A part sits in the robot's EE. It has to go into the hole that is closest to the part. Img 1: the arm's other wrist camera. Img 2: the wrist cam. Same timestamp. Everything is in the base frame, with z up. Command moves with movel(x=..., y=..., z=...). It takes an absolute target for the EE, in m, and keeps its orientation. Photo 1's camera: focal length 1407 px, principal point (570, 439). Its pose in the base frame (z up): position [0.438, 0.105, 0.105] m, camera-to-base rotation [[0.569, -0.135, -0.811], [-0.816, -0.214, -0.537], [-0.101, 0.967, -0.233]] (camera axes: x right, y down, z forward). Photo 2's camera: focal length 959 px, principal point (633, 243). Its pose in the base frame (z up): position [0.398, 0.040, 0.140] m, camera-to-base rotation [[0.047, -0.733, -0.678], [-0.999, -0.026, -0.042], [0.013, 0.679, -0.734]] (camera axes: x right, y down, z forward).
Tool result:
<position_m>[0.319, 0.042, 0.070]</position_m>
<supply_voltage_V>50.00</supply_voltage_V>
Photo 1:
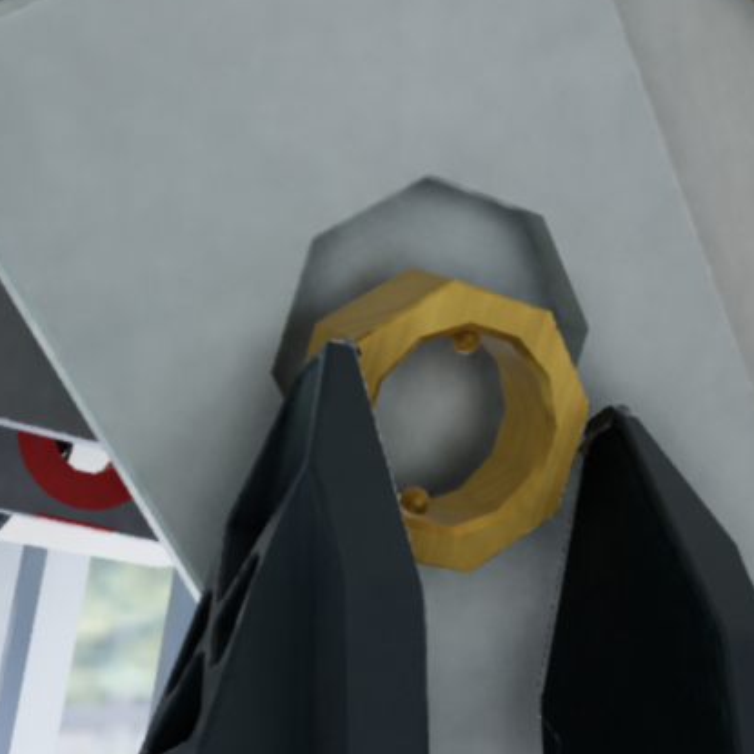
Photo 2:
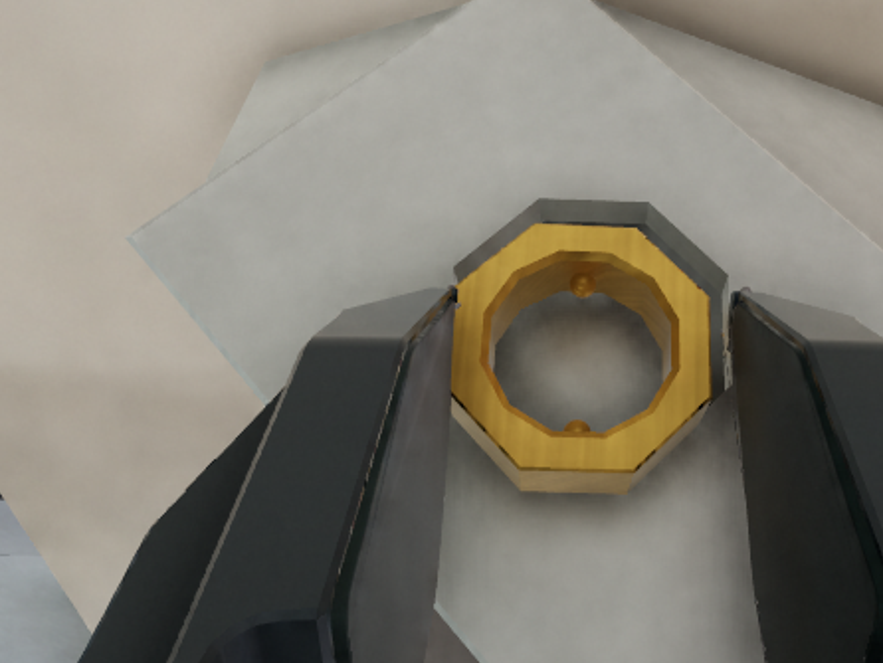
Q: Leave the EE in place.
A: movel(x=0.319, y=0.042, z=0.070)
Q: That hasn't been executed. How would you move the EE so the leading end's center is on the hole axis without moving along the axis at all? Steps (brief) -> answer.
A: Now at [0.319, 0.042, 0.070]
Move by [0.002, -0.001, -0.006]
x: 0.319 + 0.002 = 0.321
y: 0.042 - 0.001 = 0.041
z: 0.070 - 0.006 = 0.064
=> movel(x=0.321, y=0.041, z=0.064)
